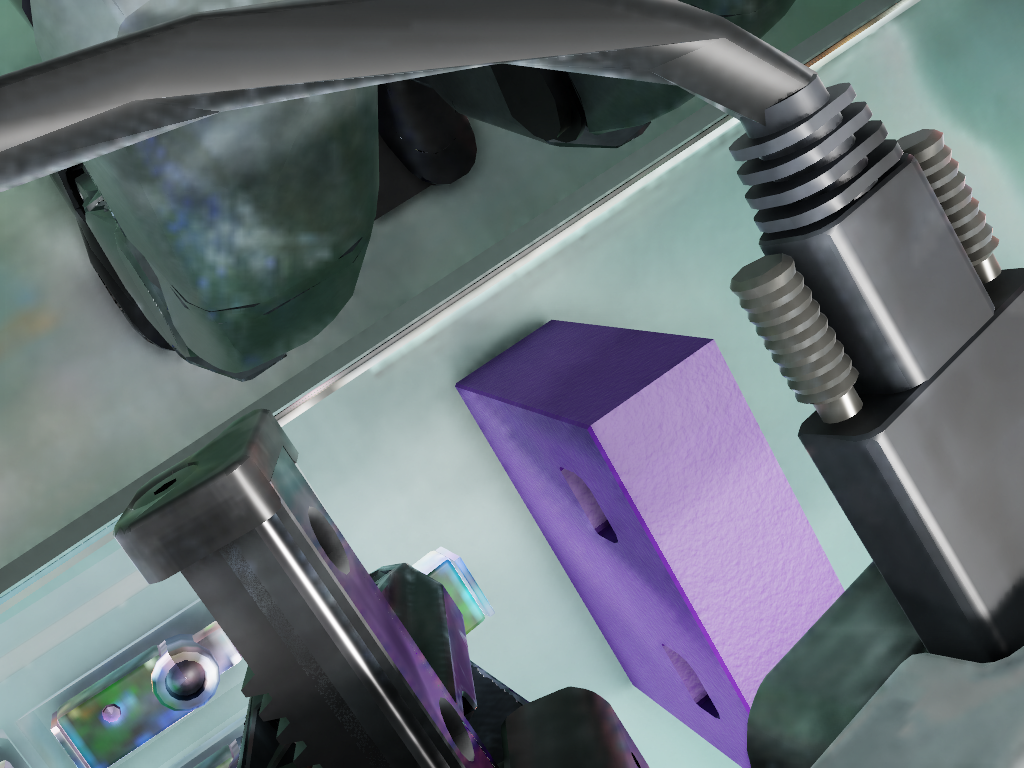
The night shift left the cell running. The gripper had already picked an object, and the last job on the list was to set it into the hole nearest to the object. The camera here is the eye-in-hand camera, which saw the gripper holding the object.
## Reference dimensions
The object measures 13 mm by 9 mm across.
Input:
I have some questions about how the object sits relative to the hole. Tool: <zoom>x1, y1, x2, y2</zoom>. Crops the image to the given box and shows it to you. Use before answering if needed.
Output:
<zoom>410, 420, 660, 670</zoom>
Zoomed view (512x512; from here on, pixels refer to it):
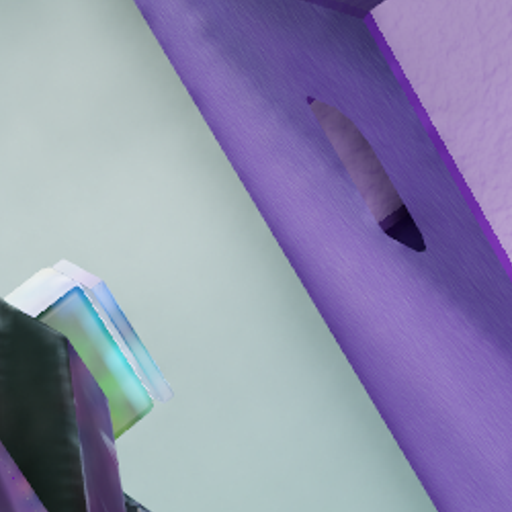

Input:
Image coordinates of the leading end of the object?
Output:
(119, 325)

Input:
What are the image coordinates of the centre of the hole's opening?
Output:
(369, 176)

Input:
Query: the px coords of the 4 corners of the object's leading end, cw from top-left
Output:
(60, 253), (100, 274), (179, 399), (136, 373)

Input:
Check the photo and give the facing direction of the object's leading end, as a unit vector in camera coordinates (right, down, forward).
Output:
[0.76, -0.56, 0.32]

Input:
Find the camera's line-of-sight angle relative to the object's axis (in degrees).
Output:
79 degrees

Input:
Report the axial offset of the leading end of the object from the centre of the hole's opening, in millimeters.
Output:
23.6 mm

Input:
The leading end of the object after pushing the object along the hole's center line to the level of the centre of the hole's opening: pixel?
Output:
(356, 155)

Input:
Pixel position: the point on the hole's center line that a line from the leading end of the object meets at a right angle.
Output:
(132, 346)

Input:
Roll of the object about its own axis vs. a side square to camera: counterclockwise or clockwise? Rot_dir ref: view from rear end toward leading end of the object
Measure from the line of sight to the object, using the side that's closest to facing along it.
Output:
Clockwise

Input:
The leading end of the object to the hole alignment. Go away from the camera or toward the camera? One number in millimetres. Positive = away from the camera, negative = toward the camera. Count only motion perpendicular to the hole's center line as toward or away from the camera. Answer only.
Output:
+0.8

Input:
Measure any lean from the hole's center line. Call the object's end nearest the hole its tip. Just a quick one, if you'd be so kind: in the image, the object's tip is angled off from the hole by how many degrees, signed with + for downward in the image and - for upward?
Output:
-3°

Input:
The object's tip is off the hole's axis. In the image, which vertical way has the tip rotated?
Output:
Up

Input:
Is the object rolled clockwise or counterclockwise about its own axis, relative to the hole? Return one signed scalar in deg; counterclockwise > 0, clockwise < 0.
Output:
-3

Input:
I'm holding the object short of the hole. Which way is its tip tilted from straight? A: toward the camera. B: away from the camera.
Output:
B

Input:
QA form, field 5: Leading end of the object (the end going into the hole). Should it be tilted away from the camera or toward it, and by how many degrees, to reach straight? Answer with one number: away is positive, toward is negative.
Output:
-4°
